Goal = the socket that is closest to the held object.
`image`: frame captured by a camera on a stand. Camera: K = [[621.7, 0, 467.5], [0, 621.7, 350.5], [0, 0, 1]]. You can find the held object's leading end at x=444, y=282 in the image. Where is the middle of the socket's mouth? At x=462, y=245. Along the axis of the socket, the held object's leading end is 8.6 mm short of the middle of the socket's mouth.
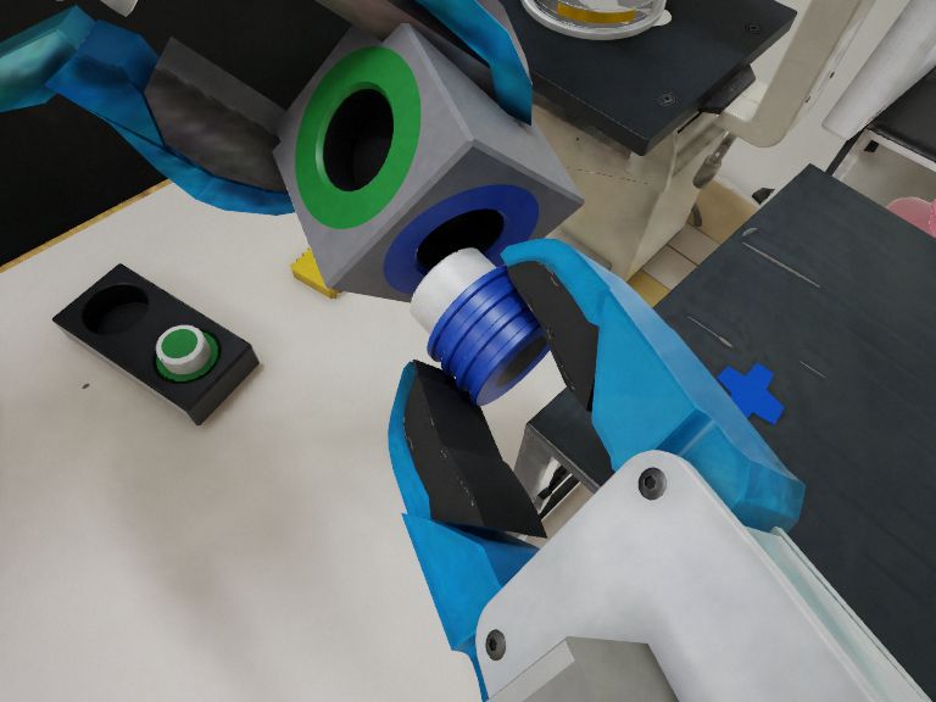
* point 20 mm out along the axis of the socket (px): x=486, y=291
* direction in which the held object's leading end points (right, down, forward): [-0.67, -0.69, 0.29]
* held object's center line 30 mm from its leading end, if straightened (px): x=480, y=356

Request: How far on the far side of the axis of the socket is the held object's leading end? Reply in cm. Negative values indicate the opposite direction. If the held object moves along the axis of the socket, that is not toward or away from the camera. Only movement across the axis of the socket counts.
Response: 0.21

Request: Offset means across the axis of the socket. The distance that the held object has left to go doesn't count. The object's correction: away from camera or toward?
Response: Toward the camera.

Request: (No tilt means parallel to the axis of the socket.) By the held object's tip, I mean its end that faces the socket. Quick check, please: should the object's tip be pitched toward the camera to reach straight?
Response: No
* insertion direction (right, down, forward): [-0.41, -0.84, 0.36]
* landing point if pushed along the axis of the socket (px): x=434, y=262
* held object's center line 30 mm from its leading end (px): x=504, y=342

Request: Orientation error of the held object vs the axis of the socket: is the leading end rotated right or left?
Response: left

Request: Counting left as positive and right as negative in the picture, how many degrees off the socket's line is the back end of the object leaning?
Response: -17°
